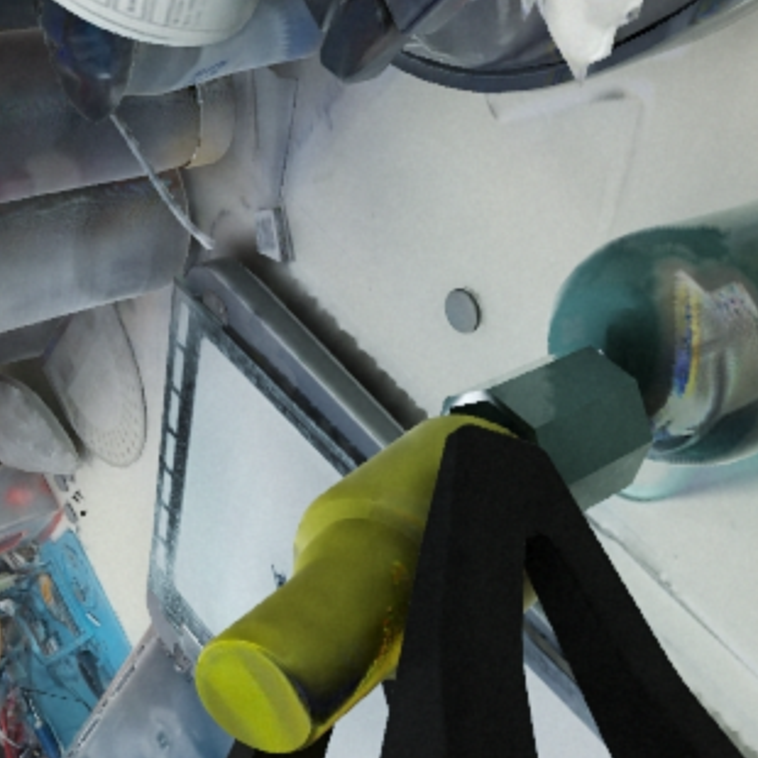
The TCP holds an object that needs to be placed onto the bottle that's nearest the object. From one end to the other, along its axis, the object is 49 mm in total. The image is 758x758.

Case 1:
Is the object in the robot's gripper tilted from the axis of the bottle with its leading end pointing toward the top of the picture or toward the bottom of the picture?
up

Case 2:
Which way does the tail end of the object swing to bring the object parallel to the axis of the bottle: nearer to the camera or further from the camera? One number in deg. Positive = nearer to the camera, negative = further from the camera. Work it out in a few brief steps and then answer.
If it were straight, the object would be seen about 51° from end-on
It's seen about 41° from end-on
Its tail end leans 51 - 41 = 10° nearer to the camera, so its leading end points further from the camera
Final answer: -10

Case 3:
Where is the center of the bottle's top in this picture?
(489, 467)

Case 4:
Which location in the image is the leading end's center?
(481, 506)

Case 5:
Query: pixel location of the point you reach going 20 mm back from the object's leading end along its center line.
(402, 574)

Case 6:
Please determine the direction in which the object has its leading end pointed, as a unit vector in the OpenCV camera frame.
[0.56, -0.44, 0.70]

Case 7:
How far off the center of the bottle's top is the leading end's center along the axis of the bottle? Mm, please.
3.4 mm

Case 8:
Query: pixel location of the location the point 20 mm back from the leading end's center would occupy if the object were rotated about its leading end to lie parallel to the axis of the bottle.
(374, 562)

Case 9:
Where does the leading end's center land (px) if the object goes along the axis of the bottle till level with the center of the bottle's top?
(498, 498)
